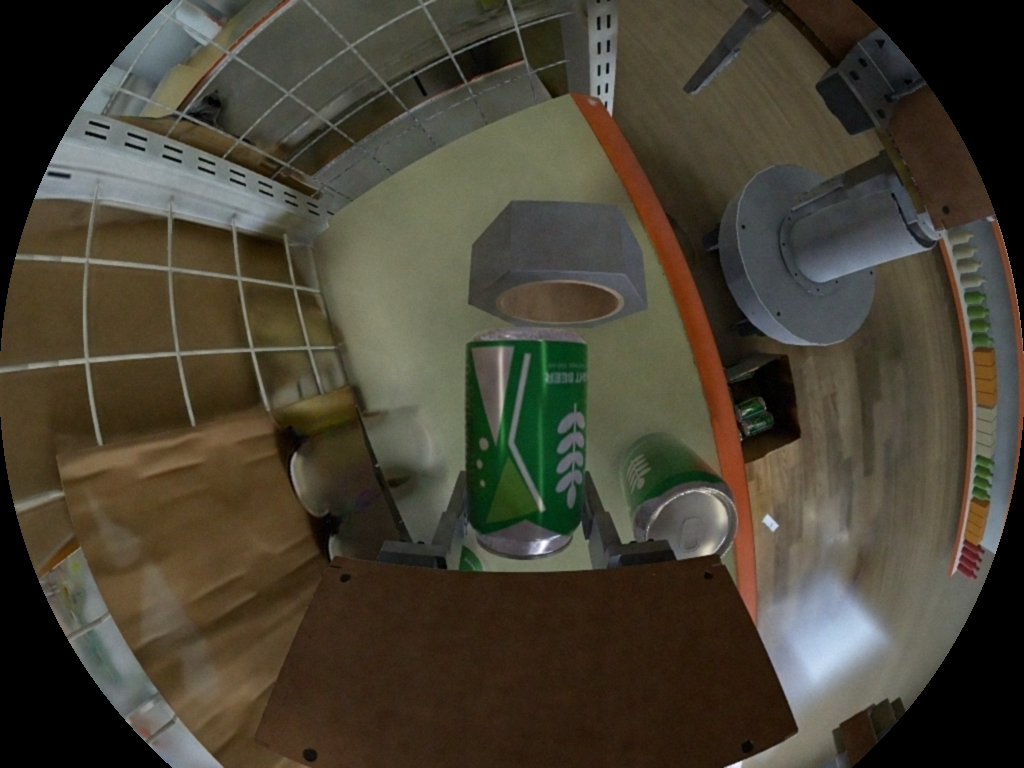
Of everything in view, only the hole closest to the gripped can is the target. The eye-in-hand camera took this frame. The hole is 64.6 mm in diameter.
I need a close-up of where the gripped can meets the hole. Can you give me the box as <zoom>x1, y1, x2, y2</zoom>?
<zoom>330, 150, 830, 650</zoom>
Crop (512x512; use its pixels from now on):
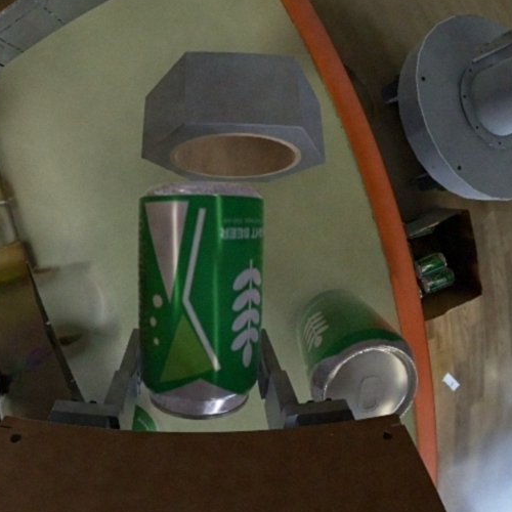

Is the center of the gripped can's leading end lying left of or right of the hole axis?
Left

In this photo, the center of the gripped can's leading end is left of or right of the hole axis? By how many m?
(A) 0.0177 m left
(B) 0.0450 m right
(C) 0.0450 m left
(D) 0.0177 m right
A

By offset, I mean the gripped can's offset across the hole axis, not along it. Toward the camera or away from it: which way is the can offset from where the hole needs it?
Toward

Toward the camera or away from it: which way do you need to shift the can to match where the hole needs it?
Away

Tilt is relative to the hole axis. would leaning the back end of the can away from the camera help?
no

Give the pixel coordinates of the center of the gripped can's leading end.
(201, 186)

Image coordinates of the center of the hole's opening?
(235, 159)

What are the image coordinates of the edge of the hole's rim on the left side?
(175, 159)

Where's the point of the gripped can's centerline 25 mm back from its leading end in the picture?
(200, 236)

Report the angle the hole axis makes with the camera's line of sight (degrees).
70

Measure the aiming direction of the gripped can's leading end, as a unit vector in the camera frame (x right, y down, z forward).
[0.01, -1.00, -0.05]

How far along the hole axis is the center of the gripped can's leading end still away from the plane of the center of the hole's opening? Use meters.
0.0186 m

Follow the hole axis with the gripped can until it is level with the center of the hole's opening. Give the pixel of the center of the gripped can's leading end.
(201, 151)
